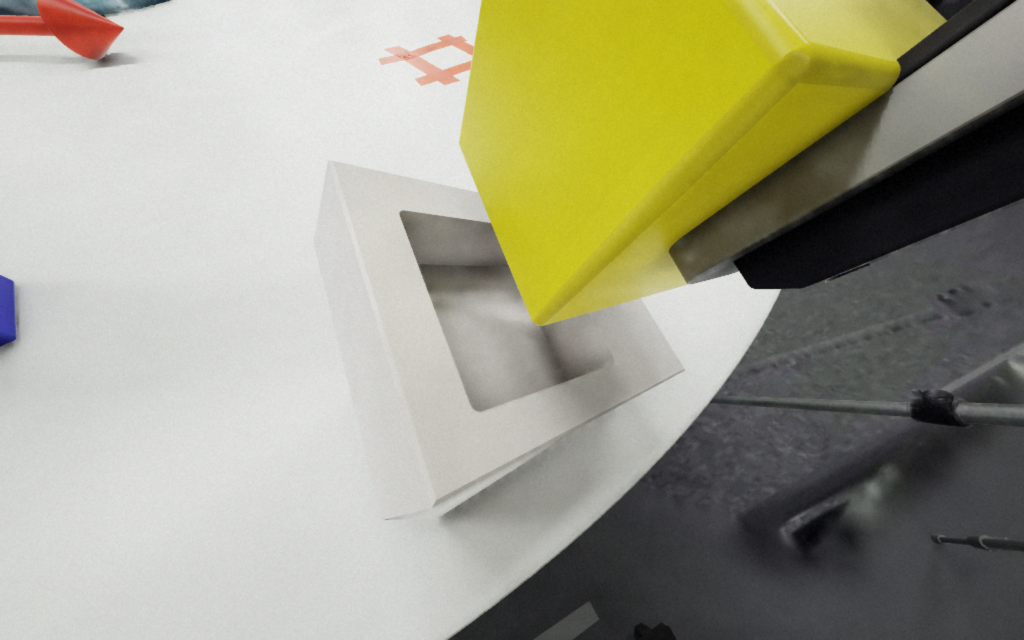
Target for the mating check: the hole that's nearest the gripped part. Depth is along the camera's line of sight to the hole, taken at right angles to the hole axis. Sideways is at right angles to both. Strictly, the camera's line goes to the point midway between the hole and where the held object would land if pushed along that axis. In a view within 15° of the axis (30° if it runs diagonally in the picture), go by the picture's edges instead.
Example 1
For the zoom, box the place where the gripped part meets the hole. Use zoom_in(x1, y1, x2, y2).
zoom_in(290, 0, 900, 610)
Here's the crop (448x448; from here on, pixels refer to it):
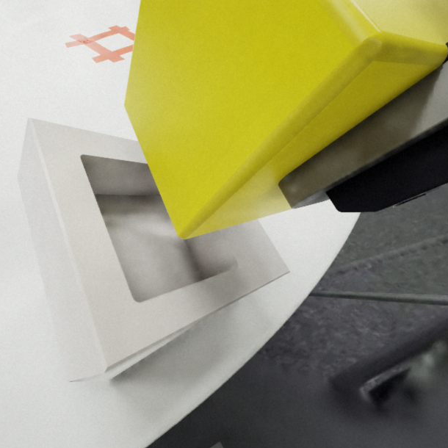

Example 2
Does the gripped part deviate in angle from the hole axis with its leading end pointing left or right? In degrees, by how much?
Right, 7 deg

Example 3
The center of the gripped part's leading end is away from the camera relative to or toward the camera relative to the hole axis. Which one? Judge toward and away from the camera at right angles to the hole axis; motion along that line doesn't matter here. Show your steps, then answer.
Leading end at (215, 158), hole at (168, 216)
Gap along the axis ≈ 21.4 mm
Pushed straight in, it lands at (178, 196)
Its miss has a component of 21.1 px away from the camera
Scale that way ≈ 1.54 px/mm
Offset = 21.1 / 1.54 = 13.7 mm
=> Away

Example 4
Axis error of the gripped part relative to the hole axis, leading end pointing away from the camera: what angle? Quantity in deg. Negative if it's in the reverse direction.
20
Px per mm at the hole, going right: 2.8
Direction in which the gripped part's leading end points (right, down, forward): [-0.28, 0.38, 0.88]
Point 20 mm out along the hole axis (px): (205, 179)
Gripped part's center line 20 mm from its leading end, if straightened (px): (265, 106)
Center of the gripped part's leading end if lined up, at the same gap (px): (208, 176)
